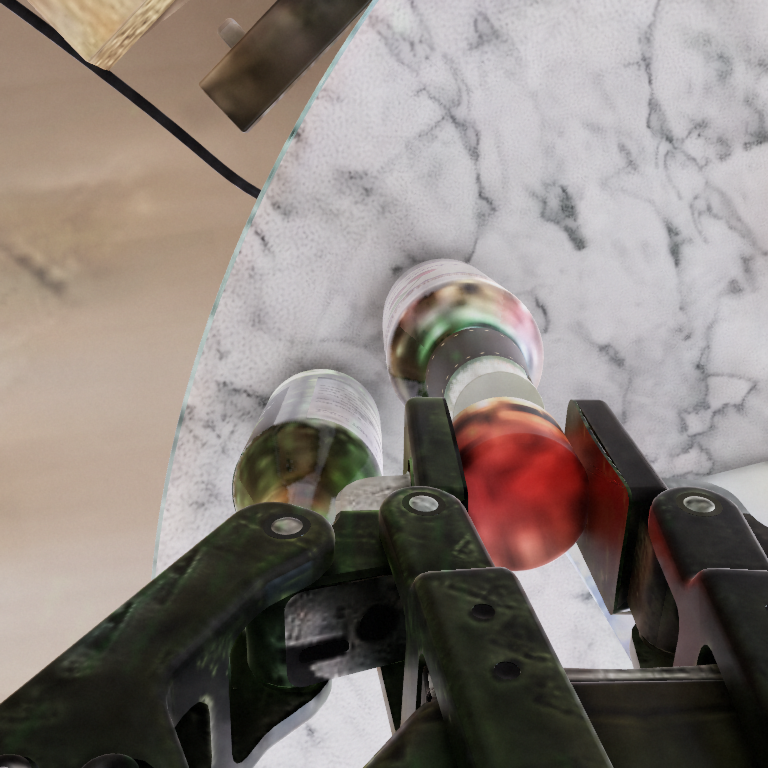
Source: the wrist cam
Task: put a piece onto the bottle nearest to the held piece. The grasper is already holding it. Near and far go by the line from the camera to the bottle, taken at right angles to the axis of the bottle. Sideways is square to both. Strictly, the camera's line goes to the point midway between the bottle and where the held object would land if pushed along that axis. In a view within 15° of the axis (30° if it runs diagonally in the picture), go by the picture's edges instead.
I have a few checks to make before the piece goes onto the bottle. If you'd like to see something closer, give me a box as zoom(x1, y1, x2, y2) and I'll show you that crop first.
zoom(310, 300, 590, 580)
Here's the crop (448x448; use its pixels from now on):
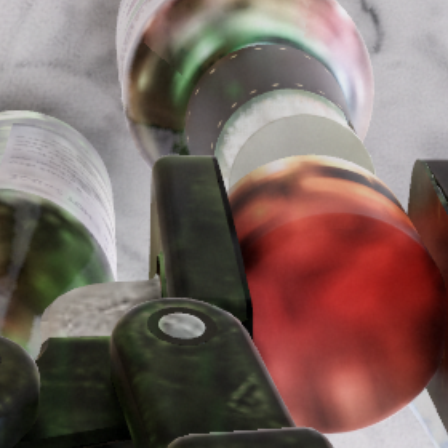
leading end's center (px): x=305, y=257
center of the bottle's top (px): x=302, y=187
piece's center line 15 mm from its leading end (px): x=328, y=306
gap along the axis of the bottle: 39.6 mm
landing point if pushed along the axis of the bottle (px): x=267, y=178
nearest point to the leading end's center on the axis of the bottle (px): x=348, y=268
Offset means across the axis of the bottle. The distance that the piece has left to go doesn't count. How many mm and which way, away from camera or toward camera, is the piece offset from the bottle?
3.6 mm toward the camera.
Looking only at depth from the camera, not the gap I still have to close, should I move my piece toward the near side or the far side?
Toward the far side.
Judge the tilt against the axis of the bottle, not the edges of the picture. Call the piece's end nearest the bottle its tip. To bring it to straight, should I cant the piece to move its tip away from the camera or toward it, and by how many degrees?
Tip away from the camera, 4°
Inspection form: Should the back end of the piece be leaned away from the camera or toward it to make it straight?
The back end should be leaned 4° toward the camera.
